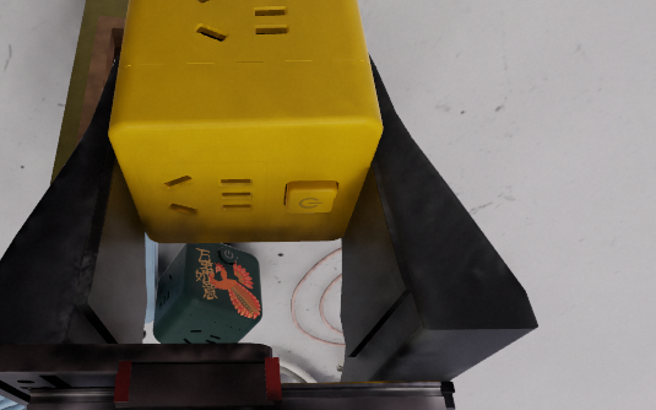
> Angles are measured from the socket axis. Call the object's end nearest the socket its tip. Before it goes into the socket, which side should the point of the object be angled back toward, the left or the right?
It should be angled back toward the left.

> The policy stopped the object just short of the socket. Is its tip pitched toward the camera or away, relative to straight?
Its tip is pitched toward the camera.

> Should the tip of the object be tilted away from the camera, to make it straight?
Yes

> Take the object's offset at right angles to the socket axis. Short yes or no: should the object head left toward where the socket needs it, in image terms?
Yes

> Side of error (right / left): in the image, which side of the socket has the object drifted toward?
Right

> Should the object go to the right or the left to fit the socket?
It should go to the left.

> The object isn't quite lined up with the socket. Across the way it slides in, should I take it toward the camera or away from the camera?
away

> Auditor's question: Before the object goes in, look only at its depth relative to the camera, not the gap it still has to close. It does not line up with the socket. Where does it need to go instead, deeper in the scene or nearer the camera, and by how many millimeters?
Deeper in the scene, 31.5 mm
